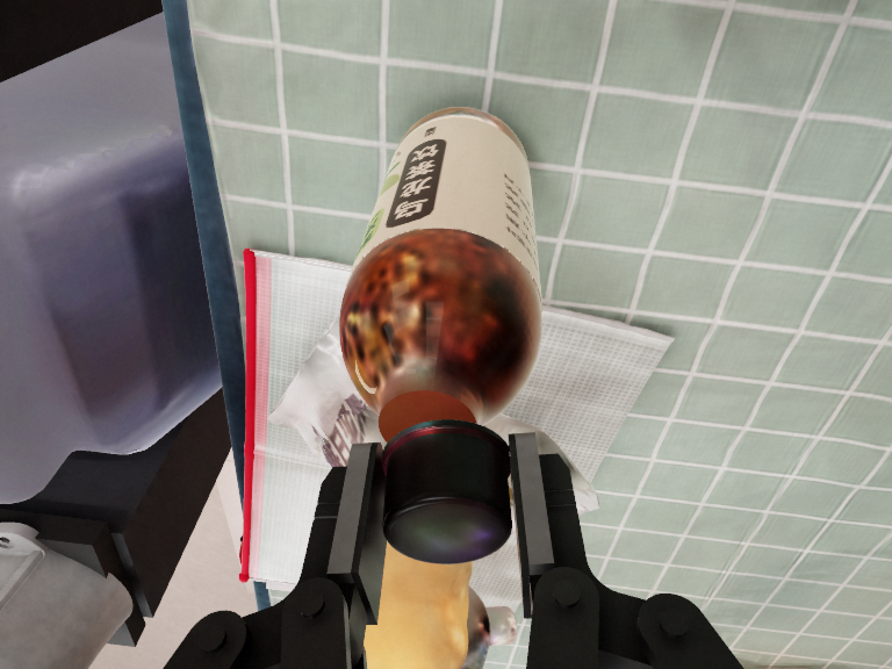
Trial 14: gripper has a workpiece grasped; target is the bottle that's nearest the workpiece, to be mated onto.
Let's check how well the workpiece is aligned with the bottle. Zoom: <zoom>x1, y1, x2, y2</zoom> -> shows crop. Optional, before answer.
<zoom>280, 370, 540, 630</zoom>
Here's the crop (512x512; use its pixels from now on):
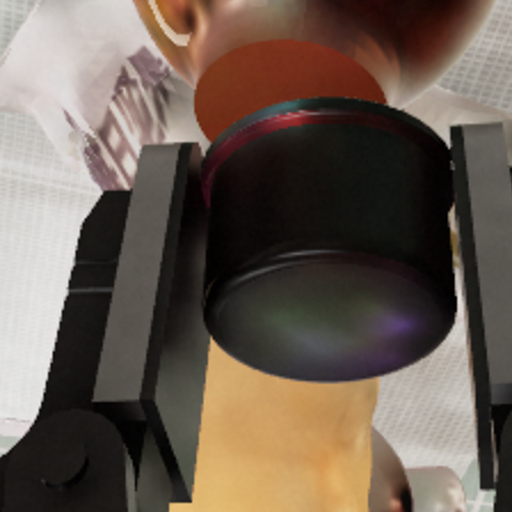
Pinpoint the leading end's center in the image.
[328, 178]
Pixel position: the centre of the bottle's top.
[290, 112]
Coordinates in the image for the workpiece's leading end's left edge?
[199, 173]
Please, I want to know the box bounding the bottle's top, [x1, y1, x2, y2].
[194, 39, 389, 179]
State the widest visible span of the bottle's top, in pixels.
197 px
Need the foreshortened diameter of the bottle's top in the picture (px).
137 px
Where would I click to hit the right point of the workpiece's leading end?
[455, 183]
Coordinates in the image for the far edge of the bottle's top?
[284, 178]
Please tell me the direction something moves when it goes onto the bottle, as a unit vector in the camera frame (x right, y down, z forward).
[0.07, -0.60, 0.79]
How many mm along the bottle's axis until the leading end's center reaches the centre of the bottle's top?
7.6 mm
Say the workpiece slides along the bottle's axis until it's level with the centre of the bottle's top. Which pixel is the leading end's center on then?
[331, 135]
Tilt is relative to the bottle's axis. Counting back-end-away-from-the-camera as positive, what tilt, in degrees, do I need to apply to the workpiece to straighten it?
-4 degrees
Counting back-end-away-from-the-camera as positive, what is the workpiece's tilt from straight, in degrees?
4 degrees
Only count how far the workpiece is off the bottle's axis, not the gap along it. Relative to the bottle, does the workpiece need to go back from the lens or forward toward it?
Forward toward the lens, 3.6 mm.
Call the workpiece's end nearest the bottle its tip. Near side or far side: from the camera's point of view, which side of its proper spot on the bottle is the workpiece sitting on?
Far side
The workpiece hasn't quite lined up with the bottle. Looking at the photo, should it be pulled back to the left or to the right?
It should be pulled back to the left.
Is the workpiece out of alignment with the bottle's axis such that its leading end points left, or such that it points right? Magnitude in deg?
left, 5 degrees
